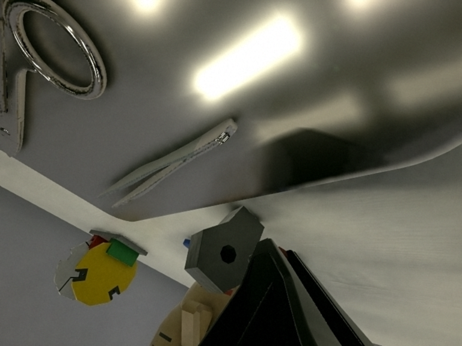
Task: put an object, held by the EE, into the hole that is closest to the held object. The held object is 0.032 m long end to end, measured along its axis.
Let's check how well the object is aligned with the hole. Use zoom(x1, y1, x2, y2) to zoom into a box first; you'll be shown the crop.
zoom(180, 190, 280, 290)
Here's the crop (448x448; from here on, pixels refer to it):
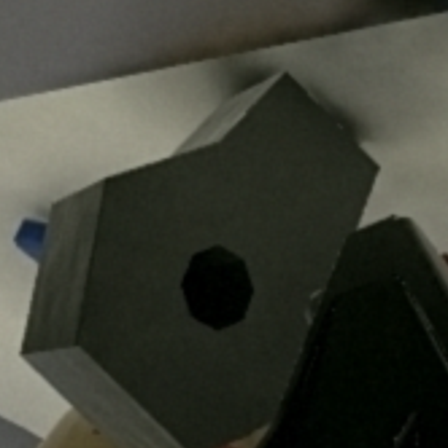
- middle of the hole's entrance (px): (218, 287)
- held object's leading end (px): (310, 313)
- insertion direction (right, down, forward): [-0.47, 0.38, 0.79]
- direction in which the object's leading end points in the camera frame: [-0.49, 0.34, 0.81]
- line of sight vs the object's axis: 33°
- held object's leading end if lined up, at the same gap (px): (280, 273)
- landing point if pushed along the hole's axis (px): (245, 322)
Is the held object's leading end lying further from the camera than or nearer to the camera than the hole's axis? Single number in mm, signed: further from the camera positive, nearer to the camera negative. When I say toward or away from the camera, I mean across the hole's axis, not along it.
3.9
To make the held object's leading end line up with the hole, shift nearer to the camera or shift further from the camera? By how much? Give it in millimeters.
nearer, 3.9 mm
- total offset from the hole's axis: 7.3 mm
